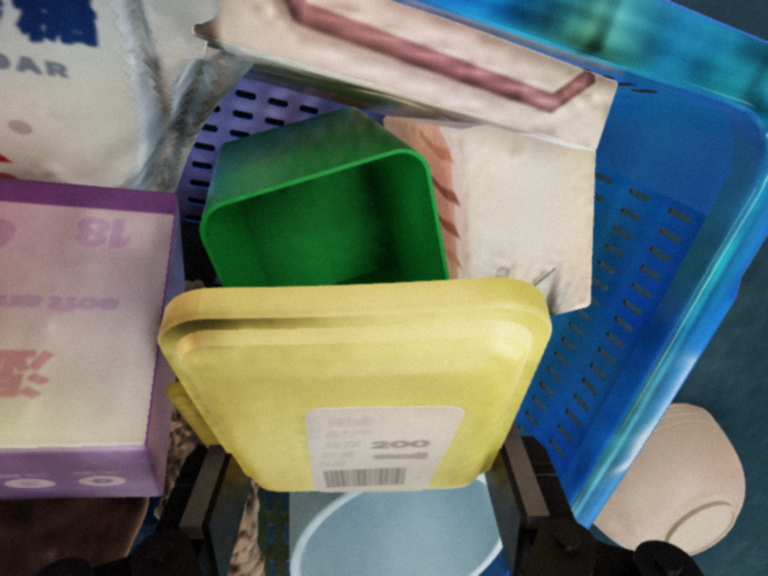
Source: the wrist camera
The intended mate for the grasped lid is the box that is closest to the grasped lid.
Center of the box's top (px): (347, 299)
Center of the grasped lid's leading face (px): (346, 397)
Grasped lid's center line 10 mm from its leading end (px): (345, 437)
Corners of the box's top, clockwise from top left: (186, 211), (424, 138), (465, 364), (285, 427)
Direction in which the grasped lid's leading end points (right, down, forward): [-0.01, -0.80, 0.60]
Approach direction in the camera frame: [-0.25, -0.49, 0.83]
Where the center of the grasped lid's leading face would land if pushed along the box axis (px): (318, 299)
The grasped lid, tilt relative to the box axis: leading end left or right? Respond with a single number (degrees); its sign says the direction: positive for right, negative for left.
17
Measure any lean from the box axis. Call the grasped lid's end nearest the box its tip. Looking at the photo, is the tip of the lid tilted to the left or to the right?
To the right.
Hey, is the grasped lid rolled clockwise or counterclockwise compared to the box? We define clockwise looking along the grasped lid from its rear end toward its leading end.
Clockwise
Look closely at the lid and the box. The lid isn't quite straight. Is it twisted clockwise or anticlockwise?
clockwise
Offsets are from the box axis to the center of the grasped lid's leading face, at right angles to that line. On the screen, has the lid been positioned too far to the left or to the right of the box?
It has been positioned too far to the left.
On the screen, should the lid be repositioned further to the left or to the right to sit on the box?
It should be repositioned further to the right.
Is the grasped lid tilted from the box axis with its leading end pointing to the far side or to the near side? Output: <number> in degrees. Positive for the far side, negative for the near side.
-20
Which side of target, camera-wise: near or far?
Near.
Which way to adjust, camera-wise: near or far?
Far.
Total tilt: 26°
